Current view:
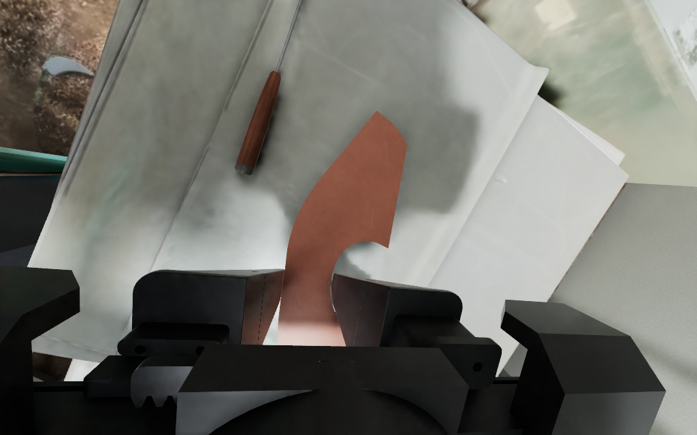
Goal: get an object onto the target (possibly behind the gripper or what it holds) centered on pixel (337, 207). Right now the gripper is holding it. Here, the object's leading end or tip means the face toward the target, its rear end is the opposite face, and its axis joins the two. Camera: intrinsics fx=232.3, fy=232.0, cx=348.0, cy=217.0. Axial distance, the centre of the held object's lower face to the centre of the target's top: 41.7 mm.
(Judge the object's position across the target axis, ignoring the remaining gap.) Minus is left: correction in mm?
4 mm
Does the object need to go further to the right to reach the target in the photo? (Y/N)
Y
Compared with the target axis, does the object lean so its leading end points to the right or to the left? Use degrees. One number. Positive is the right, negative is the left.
-1
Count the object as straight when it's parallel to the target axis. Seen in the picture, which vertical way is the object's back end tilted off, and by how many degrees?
Up, 8°
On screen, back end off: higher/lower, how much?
Higher, 8°
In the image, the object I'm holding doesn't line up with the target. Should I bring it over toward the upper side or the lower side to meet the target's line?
upper
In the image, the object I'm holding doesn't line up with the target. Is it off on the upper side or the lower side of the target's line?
lower
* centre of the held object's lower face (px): (340, 256)
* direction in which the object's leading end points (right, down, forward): [-0.19, -0.05, 0.98]
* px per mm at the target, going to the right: 1.3
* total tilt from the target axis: 8°
